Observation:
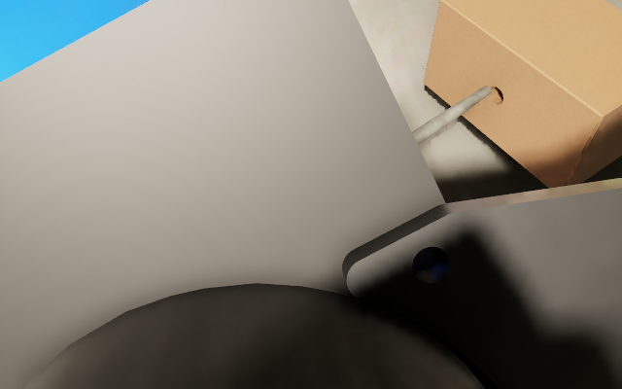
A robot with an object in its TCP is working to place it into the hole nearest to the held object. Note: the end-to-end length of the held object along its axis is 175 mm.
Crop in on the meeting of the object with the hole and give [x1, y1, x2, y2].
[420, 40, 530, 150]
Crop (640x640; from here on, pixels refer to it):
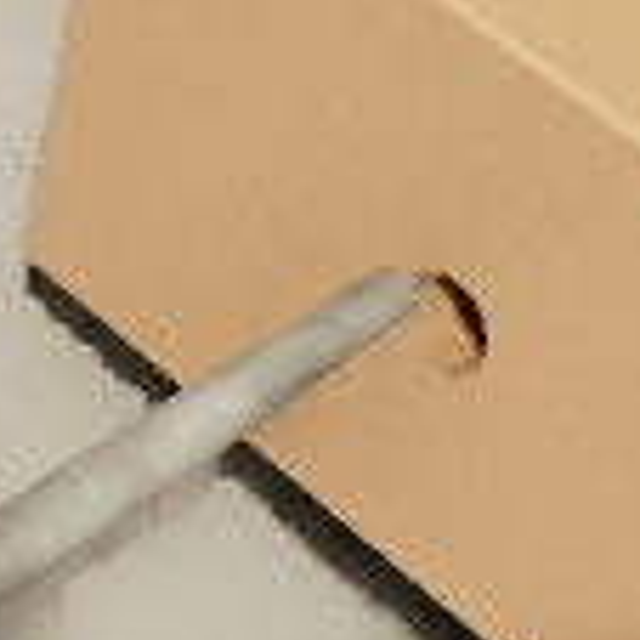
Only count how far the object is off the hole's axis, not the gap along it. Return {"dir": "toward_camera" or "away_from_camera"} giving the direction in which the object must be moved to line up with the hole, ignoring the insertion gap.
{"dir": "toward_camera"}
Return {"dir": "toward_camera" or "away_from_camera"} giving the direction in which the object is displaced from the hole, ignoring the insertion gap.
{"dir": "away_from_camera"}
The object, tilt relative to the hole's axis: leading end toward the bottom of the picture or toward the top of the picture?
Up
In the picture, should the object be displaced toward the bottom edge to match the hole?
Yes
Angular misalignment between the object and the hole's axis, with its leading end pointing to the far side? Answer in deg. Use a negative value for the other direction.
-2
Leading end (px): (395, 291)
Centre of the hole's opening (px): (442, 324)
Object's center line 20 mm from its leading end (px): (117, 477)
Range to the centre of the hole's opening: 20.1 cm
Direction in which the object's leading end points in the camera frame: [0.79, -0.52, 0.33]
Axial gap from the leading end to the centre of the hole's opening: 1 mm
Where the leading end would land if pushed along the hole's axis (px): (409, 283)
